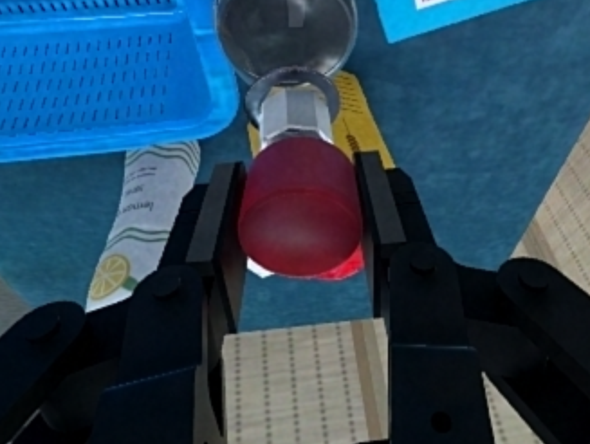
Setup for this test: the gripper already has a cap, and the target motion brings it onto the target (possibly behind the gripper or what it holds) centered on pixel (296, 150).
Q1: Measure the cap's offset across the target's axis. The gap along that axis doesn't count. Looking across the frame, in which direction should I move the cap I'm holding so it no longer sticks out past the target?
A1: To the left.
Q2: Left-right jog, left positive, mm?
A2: 1 mm
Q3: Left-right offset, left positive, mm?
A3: -1 mm
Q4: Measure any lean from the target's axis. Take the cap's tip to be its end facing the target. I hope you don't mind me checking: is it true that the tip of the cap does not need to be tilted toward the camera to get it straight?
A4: No
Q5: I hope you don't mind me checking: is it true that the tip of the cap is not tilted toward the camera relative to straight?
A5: Yes
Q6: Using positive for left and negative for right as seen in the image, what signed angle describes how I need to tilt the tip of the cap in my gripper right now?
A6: 4°
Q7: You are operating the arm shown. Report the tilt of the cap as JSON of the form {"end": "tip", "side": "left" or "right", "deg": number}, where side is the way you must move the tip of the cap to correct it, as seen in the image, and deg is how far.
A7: {"end": "tip", "side": "left", "deg": 4}
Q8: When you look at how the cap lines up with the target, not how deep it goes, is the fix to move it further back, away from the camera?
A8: Yes
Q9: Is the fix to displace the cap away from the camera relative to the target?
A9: Yes
